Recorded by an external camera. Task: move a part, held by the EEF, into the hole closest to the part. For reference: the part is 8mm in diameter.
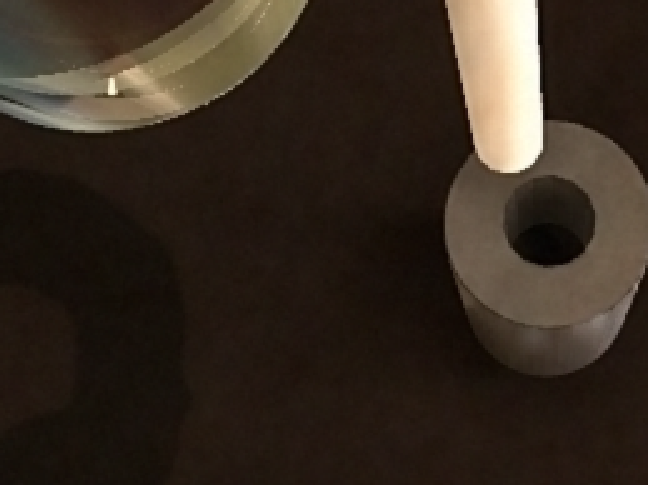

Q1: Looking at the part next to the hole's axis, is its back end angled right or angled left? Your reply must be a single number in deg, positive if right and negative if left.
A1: -1
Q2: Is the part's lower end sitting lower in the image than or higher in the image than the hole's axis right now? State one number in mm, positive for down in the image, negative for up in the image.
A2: -7.8
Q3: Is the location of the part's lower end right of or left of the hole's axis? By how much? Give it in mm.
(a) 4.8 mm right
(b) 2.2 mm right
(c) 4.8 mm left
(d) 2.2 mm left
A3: c
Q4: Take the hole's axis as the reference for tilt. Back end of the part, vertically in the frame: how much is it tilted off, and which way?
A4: 3°, up
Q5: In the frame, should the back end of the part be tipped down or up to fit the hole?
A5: down
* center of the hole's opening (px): (549, 220)
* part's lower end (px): (508, 140)
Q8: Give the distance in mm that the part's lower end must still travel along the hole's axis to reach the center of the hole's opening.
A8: Can't tell exactly when looking along the axis: about 0 to 9 mm. A look from the side would help.
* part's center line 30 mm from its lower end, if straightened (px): (501, 46)
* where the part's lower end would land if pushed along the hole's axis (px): (510, 156)
